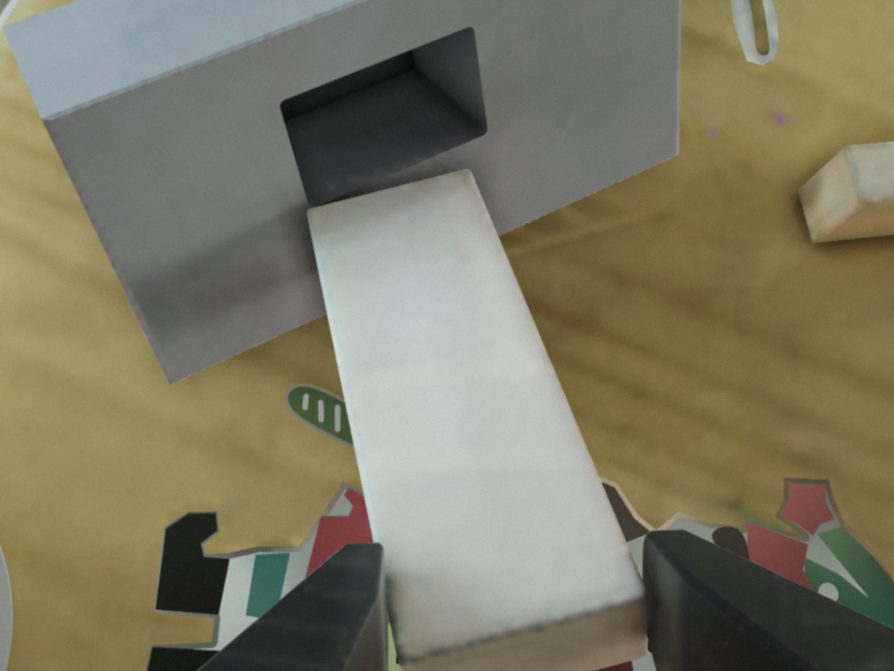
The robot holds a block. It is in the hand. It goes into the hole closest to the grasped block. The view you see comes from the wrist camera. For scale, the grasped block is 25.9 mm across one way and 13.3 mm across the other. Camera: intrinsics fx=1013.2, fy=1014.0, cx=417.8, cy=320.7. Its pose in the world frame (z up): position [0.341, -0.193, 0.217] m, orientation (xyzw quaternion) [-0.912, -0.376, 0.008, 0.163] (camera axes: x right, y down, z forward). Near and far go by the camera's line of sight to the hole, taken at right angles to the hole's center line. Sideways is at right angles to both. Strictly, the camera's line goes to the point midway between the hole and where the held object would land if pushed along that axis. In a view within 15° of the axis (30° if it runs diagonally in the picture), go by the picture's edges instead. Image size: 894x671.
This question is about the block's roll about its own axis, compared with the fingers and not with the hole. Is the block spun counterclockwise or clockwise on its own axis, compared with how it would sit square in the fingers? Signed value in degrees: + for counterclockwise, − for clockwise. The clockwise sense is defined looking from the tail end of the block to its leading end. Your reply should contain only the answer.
8

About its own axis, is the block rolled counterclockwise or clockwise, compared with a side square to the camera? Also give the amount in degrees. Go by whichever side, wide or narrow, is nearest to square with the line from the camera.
4° clockwise

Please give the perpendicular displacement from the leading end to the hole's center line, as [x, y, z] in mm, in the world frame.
[-6.1, 6.4, 12.3]

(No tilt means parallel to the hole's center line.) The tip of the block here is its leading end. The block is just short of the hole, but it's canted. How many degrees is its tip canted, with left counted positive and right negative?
-14°

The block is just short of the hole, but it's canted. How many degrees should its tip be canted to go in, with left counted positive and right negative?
+14°

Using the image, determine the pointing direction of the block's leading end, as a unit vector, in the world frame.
[-0.70, 0.52, -0.49]

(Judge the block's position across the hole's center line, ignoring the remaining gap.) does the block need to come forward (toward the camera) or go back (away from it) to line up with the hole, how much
forward, 11.4 mm

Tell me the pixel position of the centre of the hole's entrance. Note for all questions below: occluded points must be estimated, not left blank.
(390, 118)

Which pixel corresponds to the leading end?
(395, 220)

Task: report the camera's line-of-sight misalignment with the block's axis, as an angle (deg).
39

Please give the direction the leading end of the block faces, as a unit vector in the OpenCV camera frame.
[-0.20, -0.67, 0.71]

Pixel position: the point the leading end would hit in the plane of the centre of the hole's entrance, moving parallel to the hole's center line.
(383, 206)
